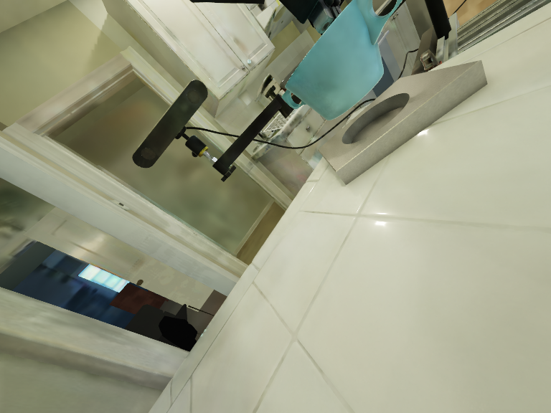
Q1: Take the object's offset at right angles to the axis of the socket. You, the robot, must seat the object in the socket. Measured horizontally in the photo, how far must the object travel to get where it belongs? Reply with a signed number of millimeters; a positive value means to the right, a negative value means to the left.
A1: +4.5 mm
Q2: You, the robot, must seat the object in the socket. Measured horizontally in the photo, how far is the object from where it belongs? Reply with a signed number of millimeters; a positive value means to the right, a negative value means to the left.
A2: -4.5 mm
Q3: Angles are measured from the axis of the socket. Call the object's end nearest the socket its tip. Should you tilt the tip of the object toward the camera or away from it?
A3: away
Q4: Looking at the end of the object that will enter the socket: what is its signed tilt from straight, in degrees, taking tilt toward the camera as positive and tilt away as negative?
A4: 2°
